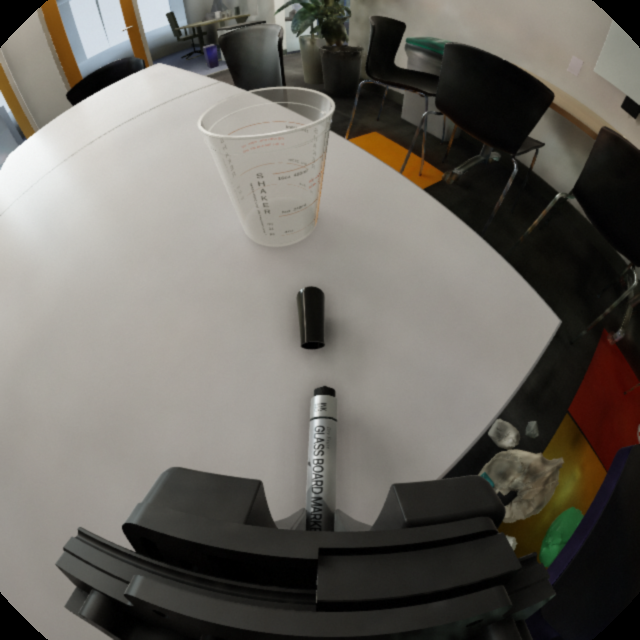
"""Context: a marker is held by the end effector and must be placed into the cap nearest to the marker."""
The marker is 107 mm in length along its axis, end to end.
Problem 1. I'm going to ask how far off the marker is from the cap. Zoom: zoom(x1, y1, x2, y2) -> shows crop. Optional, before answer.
zoom(210, 280, 380, 450)
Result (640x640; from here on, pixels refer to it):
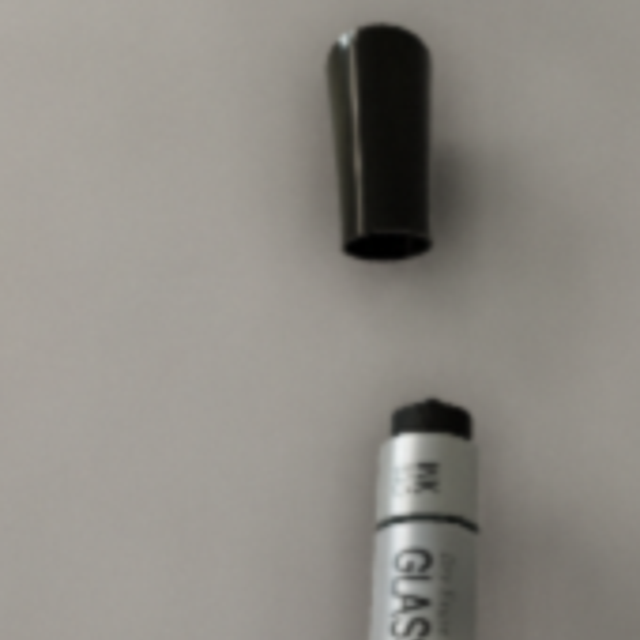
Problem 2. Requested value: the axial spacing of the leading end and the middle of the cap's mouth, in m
0.0277 m
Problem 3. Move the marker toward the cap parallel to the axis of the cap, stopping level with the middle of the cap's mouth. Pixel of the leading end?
x=422, y=240
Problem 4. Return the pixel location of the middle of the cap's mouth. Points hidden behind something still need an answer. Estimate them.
x=387, y=246
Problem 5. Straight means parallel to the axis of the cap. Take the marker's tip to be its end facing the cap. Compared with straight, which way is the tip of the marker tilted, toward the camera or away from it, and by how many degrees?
Away from the camera, 14°
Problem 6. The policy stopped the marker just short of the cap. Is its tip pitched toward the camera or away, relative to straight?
Its tip is pitched away from the camera.
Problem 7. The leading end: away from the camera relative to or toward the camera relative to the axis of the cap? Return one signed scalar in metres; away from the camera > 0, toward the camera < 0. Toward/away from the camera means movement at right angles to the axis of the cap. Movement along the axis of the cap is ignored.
-0.0023
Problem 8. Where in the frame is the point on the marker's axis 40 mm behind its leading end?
x=424, y=635
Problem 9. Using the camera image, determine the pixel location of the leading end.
x=432, y=398
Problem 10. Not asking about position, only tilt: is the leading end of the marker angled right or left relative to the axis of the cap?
Right
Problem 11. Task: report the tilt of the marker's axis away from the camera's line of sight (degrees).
65°
